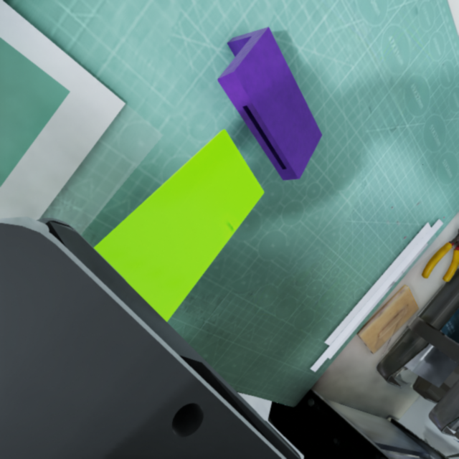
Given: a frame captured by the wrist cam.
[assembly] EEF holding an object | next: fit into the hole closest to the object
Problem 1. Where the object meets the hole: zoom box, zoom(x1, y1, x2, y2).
zoom(80, 90, 360, 370)
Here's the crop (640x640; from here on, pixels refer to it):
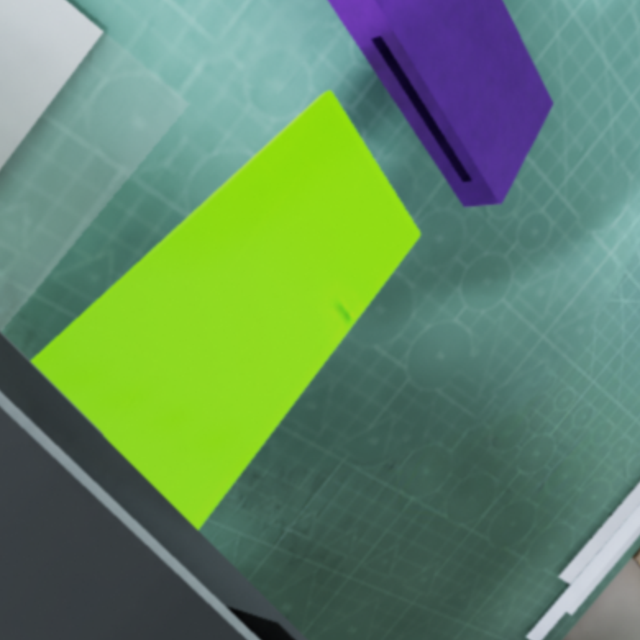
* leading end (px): (375, 166)
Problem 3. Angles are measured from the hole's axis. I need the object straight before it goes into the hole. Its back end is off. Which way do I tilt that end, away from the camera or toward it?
Away from the camera.
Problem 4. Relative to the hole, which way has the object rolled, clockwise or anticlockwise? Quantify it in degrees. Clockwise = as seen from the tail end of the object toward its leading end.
6° anticlockwise
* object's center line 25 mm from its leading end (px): (329, 216)
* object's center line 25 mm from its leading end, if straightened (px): (334, 231)
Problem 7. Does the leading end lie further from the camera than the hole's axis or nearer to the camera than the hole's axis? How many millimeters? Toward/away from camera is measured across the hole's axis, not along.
15.8 mm further
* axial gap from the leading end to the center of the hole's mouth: 11.6 mm
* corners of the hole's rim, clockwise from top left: (371, 39), (380, 35), (472, 180), (462, 182)
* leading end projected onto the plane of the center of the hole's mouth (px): (393, 137)
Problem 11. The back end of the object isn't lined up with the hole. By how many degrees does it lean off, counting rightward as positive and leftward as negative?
-7°
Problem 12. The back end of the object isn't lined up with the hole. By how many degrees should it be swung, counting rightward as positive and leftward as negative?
+7°
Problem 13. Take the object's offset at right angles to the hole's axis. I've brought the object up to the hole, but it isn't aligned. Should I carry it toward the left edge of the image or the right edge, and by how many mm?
The right edge, 4.1 mm
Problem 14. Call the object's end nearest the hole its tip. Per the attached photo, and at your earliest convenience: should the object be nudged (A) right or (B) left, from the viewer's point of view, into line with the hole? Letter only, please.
A
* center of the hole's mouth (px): (425, 114)
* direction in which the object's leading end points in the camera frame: [0.51, -0.66, 0.55]
